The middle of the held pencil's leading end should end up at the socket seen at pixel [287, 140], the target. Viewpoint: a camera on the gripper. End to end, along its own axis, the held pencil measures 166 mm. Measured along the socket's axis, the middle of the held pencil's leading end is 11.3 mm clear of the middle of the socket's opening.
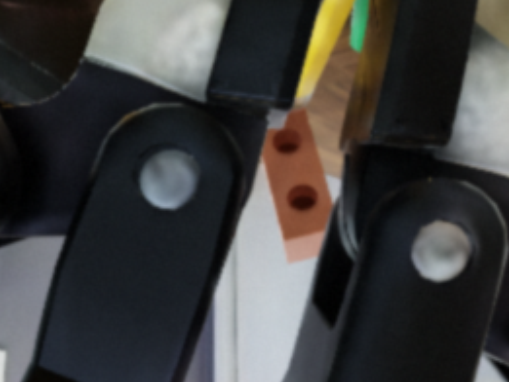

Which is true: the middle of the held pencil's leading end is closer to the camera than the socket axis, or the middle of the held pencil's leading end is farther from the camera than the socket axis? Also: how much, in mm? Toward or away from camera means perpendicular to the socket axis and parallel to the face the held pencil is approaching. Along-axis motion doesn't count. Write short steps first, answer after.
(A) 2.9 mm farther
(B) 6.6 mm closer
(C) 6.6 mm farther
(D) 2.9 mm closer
Leading end at (292, 102), socket at (287, 140)
Gap along the axis ≈ 11.3 mm
Pushed straight in, it lands at (293, 119)
Its miss has a component of 21.0 px farther from the camera
Scale that way ≈ 3.19 px/mm
Offset = 21.0 / 3.19 = 6.6 mm
Answer: C
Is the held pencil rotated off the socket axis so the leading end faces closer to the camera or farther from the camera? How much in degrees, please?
12° farther
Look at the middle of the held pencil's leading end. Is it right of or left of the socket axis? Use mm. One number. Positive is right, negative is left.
+2.5
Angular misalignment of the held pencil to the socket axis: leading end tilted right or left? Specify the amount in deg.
6° left
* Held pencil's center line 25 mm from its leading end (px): (302, 77)
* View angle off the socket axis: 22°
